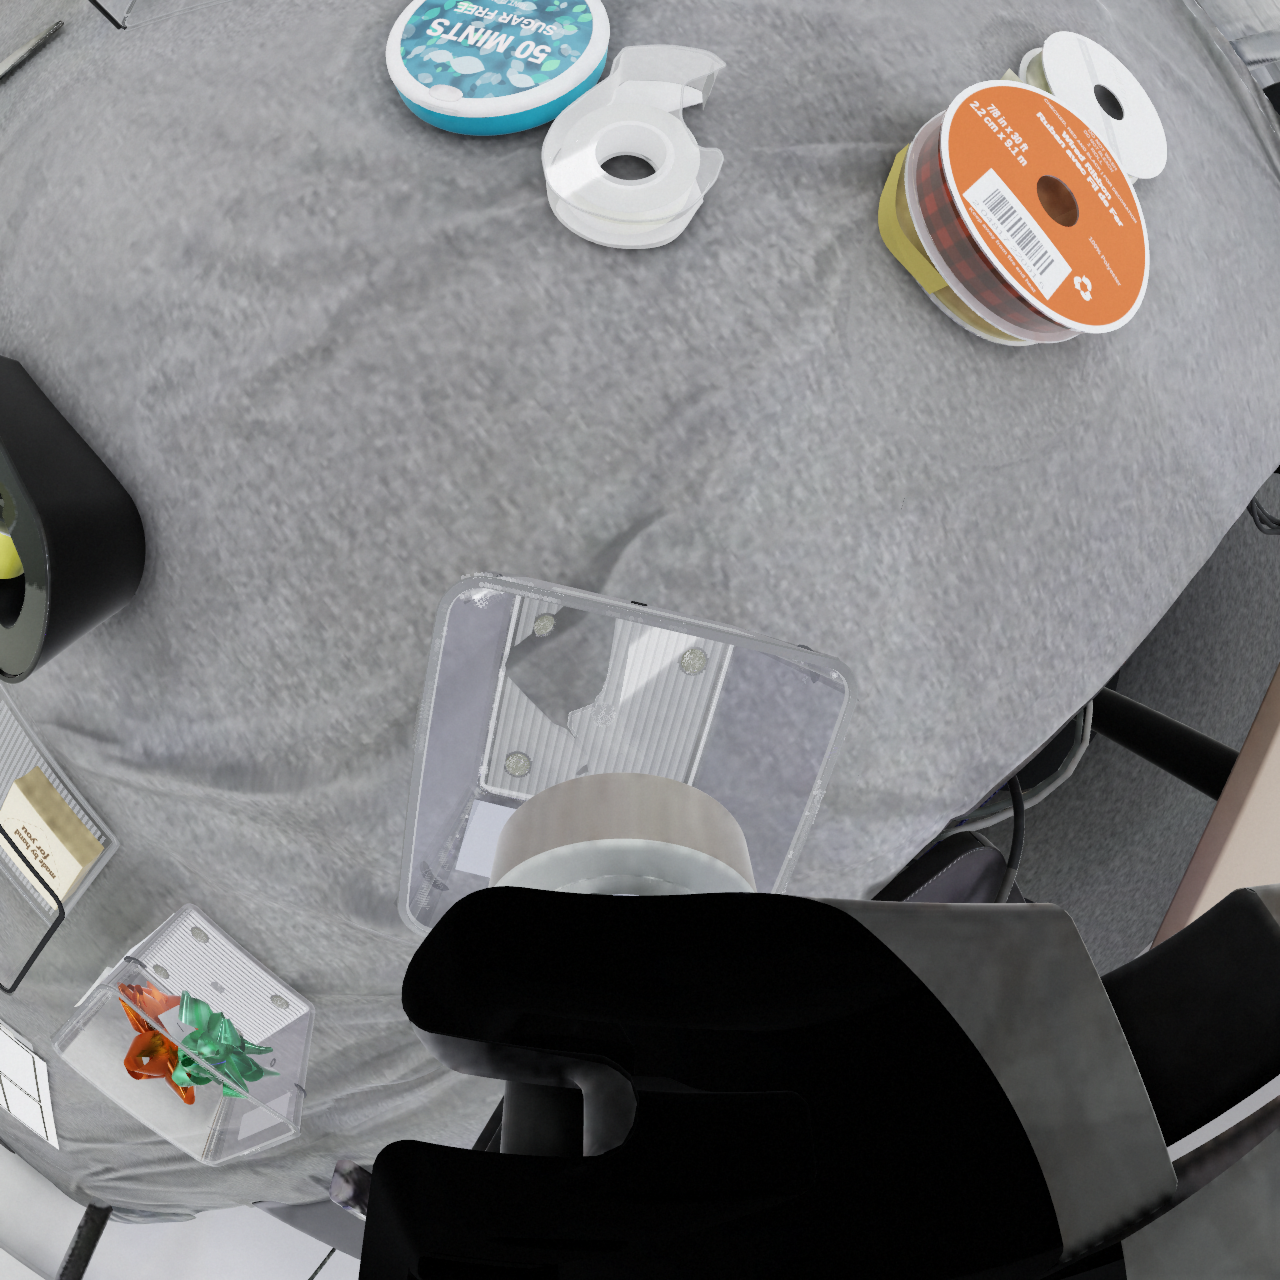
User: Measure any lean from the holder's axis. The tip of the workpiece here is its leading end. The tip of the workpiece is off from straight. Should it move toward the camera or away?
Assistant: away

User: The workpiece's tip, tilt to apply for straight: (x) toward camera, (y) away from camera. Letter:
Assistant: y

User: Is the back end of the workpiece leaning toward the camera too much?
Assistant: No

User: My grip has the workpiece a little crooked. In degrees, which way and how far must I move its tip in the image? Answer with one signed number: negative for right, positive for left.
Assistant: 4.8°

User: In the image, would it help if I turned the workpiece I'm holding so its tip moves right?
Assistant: No
